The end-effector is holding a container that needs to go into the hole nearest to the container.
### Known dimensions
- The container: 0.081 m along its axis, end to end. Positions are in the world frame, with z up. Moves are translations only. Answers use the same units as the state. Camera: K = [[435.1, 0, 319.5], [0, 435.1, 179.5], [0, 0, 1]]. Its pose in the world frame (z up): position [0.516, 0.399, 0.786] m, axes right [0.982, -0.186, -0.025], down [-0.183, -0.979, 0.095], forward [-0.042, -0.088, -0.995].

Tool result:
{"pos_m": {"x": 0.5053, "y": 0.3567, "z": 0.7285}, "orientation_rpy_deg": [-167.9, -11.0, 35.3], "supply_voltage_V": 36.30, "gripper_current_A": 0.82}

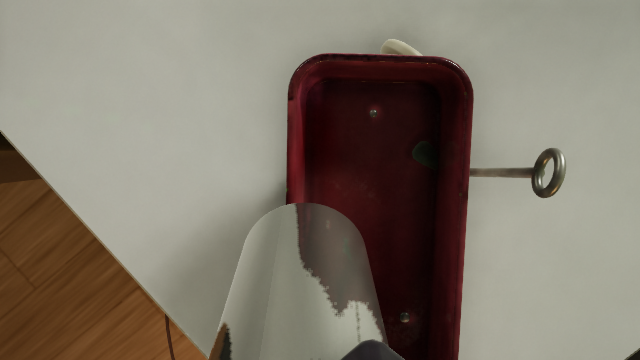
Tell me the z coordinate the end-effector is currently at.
0.7285
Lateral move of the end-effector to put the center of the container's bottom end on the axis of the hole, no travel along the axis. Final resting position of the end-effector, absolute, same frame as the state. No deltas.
{"x": 0.5239, "y": 0.3550, "z": 0.7285}
